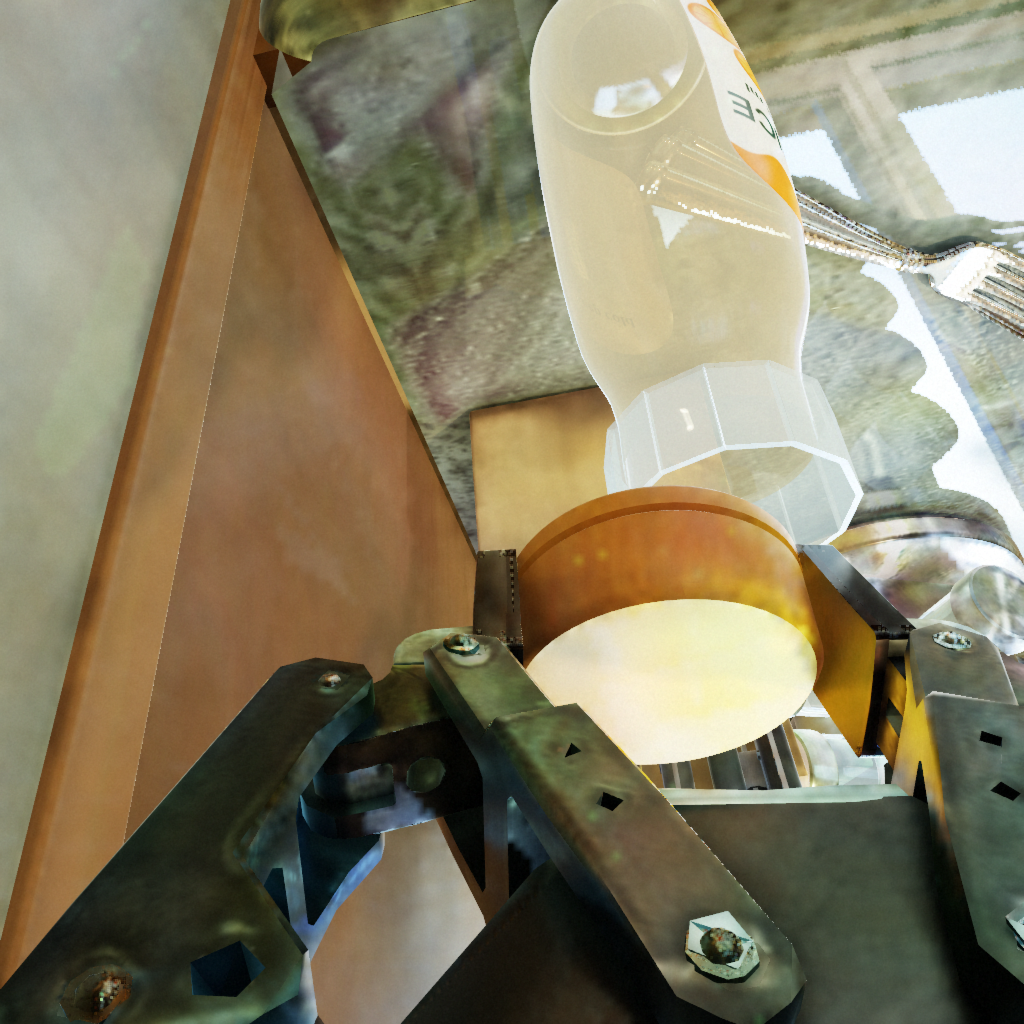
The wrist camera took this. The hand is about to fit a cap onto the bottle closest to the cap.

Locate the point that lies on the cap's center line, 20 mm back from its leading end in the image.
(665, 672)
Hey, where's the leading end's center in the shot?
(650, 584)
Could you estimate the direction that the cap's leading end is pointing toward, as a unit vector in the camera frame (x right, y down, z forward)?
[-0.02, -0.70, 0.72]
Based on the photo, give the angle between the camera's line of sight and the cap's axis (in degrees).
50°
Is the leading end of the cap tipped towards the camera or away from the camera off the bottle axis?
away
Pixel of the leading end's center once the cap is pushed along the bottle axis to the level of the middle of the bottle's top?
(640, 530)
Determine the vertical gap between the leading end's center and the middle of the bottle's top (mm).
12.4 mm
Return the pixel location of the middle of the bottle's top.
(736, 521)
